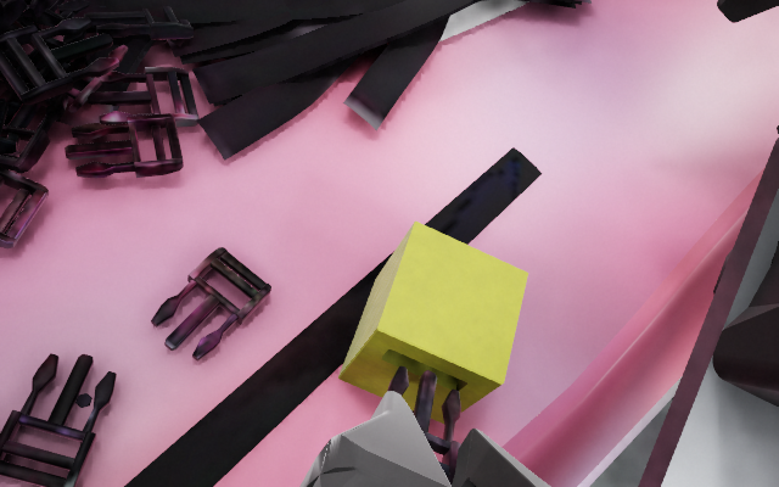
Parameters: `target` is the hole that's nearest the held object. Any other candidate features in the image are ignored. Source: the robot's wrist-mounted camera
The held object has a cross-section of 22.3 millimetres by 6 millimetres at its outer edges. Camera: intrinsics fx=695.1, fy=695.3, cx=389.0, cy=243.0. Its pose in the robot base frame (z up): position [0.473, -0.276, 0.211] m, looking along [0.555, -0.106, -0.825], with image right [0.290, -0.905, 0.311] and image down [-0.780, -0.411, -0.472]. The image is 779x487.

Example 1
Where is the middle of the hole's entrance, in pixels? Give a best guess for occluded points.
(423, 371)

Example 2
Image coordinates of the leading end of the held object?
(429, 374)

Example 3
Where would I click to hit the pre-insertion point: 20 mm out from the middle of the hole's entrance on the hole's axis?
(404, 435)

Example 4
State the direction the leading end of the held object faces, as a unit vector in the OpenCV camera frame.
[0.18, -0.61, 0.77]

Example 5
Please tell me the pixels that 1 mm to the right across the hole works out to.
3.5

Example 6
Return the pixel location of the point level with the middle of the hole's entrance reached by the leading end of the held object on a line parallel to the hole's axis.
(430, 370)

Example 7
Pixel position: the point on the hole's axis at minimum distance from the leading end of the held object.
(422, 374)

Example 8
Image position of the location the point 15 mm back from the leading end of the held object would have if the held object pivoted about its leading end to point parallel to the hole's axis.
(415, 422)

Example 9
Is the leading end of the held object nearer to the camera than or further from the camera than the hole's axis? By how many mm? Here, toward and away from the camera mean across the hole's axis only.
nearer, 2 mm

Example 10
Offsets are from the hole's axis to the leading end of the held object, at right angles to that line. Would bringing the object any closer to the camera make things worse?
Yes

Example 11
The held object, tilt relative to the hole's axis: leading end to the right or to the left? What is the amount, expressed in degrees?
left, 4 degrees

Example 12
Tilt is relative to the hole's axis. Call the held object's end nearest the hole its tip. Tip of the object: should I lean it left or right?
Right.

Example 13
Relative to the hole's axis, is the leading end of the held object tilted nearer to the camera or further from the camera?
further

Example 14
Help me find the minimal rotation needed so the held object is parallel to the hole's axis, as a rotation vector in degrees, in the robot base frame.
[0, -17, 0]

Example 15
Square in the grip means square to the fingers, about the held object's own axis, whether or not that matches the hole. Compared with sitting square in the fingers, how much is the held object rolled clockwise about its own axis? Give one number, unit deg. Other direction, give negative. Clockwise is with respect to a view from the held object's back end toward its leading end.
0

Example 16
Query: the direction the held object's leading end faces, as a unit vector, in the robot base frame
[0.96, 0.01, -0.29]

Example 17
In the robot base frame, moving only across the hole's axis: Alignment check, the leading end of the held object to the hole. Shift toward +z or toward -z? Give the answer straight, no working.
-z

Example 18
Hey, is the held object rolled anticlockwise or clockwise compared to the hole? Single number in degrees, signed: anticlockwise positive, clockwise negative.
-1
